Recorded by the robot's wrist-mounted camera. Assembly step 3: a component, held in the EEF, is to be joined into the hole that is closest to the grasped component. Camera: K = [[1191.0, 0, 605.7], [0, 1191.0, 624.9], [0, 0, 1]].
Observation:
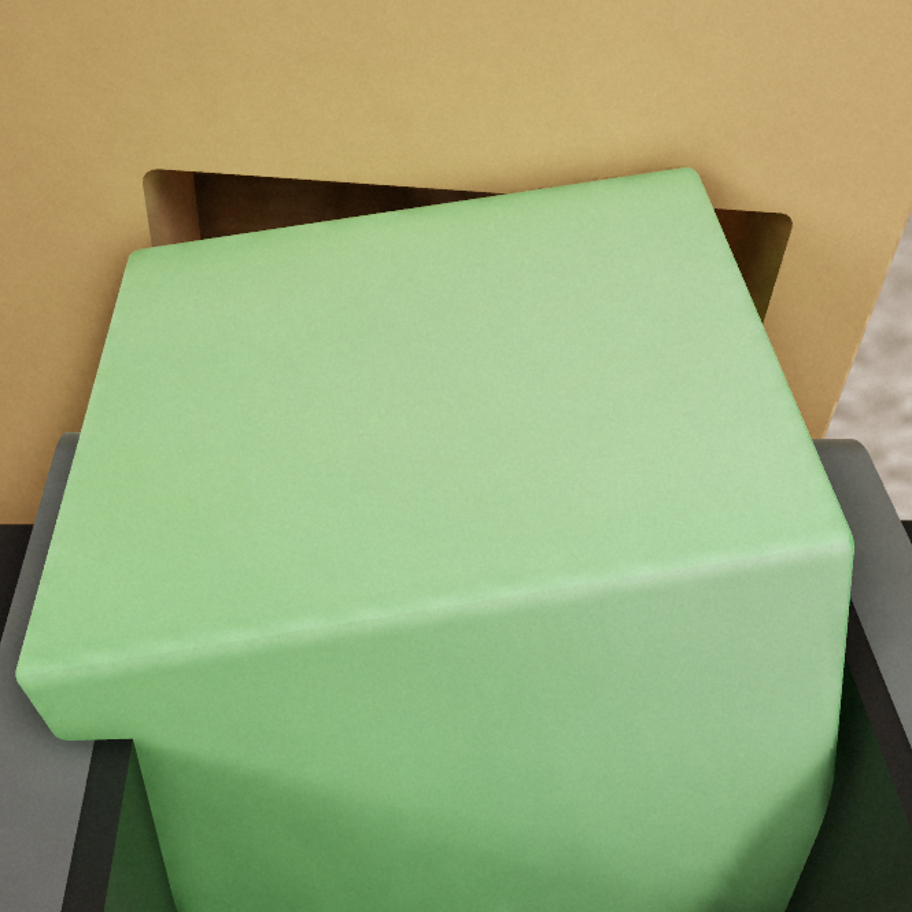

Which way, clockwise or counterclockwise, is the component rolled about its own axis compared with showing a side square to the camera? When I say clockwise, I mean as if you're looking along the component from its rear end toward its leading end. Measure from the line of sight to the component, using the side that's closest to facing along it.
counterclockwise
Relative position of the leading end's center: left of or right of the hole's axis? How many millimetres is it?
left, 0.1 mm
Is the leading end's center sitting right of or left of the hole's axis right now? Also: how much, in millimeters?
left, 0.1 mm
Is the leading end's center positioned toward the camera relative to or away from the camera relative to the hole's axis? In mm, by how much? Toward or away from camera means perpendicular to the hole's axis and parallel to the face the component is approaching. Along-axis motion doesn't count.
toward, 2.3 mm
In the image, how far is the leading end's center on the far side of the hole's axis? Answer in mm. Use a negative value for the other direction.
-2.3
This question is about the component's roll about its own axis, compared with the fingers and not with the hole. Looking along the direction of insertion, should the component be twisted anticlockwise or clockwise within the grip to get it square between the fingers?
clockwise
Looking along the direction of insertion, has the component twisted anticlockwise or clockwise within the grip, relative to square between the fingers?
anticlockwise
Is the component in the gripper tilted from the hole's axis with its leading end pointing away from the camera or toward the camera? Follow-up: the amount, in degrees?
away, 4°
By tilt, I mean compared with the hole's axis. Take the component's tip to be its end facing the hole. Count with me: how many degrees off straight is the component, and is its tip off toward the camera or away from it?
4 degrees, away from the camera.
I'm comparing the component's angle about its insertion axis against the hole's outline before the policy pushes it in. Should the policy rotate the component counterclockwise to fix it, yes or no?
No.
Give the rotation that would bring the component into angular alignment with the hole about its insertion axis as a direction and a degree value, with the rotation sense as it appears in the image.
clockwise 13 deg
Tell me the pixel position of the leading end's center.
(463, 433)
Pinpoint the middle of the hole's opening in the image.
(465, 441)
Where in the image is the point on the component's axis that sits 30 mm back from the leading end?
(493, 755)
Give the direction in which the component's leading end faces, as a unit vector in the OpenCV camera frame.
[-0.14, -0.71, 0.69]
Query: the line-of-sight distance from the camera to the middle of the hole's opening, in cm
9.2 cm
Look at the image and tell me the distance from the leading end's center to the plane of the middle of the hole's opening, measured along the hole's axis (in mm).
1.7 mm
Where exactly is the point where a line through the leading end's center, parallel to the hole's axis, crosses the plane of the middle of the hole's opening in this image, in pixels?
(462, 418)
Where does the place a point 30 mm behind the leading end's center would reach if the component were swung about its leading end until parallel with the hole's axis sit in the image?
(493, 779)
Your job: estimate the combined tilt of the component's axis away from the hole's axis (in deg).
4°
